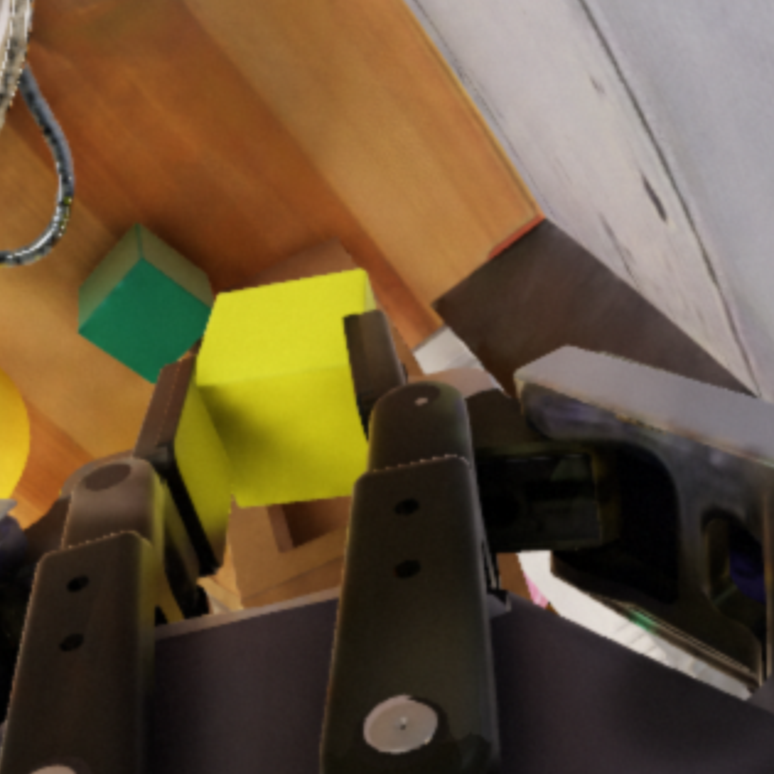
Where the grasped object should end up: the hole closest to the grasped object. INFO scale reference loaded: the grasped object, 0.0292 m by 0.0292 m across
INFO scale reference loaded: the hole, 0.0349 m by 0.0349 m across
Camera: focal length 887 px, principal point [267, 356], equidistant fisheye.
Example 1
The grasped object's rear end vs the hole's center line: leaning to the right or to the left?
right
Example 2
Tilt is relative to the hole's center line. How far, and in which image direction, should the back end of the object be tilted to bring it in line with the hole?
7° to the left
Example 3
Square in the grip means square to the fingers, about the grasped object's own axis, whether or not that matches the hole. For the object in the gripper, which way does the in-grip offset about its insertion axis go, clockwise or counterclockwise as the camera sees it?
clockwise
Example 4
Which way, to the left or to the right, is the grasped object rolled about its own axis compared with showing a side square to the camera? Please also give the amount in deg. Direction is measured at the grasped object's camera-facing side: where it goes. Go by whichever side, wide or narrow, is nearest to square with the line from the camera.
16° left
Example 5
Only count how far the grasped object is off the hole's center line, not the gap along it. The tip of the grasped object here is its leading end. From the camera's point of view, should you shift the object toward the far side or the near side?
The far side
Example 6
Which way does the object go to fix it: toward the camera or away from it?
Away from the camera, 14.4 mm.
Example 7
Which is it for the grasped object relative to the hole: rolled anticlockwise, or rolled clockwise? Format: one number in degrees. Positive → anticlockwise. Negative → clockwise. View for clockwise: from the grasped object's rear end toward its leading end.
-18
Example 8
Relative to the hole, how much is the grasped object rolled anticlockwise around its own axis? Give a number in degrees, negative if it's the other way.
-18
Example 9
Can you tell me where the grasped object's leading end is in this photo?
[321, 447]
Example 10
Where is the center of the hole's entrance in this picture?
[337, 468]
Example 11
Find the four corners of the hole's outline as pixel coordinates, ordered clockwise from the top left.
[251, 454], [387, 391], [436, 483], [279, 555]
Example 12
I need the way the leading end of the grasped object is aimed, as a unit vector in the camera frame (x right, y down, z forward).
[0.27, 0.79, 0.55]
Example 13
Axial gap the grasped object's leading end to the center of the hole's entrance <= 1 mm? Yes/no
no
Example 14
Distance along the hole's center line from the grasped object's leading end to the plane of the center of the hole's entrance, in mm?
18.5 mm
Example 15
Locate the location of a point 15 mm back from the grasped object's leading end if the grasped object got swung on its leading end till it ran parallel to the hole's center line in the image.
[291, 389]
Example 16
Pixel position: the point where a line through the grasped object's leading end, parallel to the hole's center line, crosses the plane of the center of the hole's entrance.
[353, 510]
